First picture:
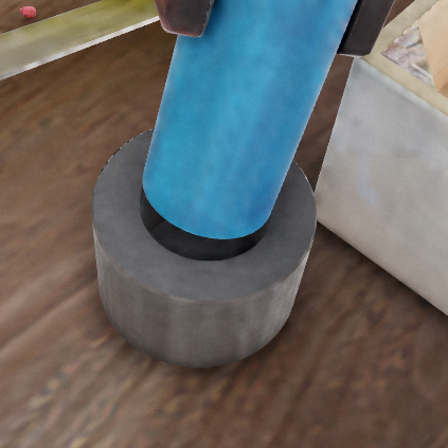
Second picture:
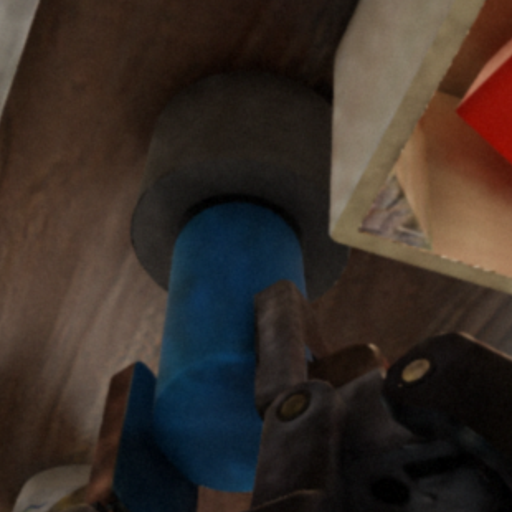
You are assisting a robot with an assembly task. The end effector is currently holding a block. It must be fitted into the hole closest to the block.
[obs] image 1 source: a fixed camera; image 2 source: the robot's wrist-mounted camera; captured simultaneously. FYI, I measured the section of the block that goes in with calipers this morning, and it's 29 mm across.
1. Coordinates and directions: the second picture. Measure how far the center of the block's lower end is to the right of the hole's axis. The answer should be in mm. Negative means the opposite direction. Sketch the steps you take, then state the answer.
Leading end at [237, 258], hole at [239, 243]
Gap along the axis ≈ 4.7 mm
Pushed straight in, it lands at [239, 244]
Its miss has a component of 0.1 px to the right
Scale that way ≈ 4.4 px/mm
Offset = 0.1 / 4.4 = 0.0 mm
So: 0.0

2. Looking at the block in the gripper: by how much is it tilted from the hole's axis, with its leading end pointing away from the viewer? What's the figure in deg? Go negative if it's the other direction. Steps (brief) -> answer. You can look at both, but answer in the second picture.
If it were straight, the block would be seen about 44° from end-on
It's seen about 29° from end-on
Its rear end leans 44 - 29 = 15° toward the viewer, so its leading end points away from the viewer
So: +15

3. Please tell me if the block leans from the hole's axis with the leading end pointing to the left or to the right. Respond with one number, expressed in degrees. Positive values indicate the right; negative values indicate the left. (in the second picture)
-4
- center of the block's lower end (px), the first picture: [207, 192]
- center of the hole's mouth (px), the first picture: [207, 203]
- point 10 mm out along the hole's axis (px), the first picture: [209, 176]
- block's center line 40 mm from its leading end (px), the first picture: [258, 39]
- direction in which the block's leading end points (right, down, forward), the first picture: [-0.32, 0.69, 0.65]
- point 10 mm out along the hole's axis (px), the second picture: [235, 274]
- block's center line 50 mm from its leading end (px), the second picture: [236, 394]
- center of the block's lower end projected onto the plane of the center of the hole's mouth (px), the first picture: [206, 204]
